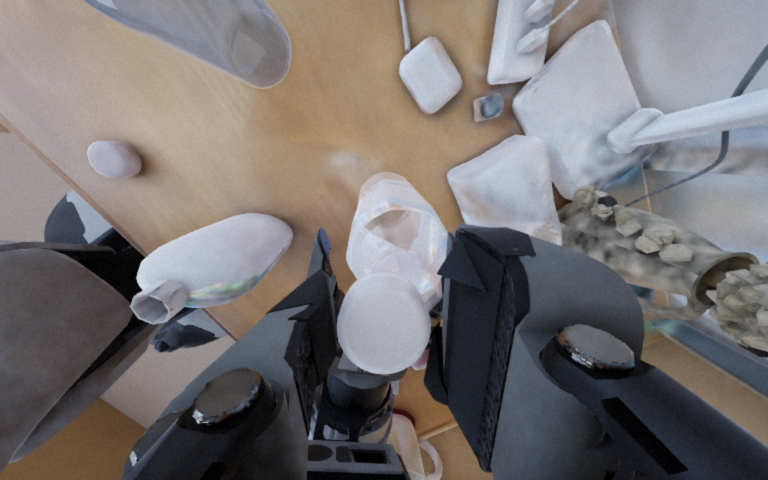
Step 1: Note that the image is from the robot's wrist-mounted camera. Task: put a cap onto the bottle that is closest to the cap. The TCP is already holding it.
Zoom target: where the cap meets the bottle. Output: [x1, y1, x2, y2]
[280, 210, 470, 400]
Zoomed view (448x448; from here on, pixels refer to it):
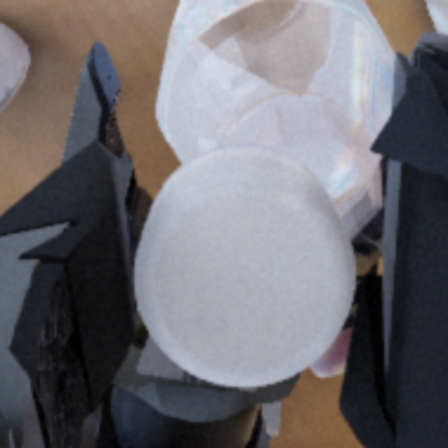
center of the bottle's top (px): (317, 193)
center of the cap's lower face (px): (242, 237)
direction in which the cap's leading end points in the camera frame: [-0.03, -0.05, 1.00]
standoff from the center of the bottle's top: 10.7 mm
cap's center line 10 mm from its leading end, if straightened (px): (245, 281)
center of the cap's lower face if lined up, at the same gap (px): (327, 230)
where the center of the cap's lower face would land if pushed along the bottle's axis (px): (240, 199)

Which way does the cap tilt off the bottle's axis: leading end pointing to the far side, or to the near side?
far side

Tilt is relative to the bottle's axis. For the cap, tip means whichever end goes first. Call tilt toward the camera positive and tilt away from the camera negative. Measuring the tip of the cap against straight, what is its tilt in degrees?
-17.5°

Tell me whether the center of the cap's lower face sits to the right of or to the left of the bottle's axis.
left

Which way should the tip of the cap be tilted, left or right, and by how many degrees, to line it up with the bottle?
Right, 2.2 degrees

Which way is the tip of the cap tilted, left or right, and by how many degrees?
Left, 2.2 degrees
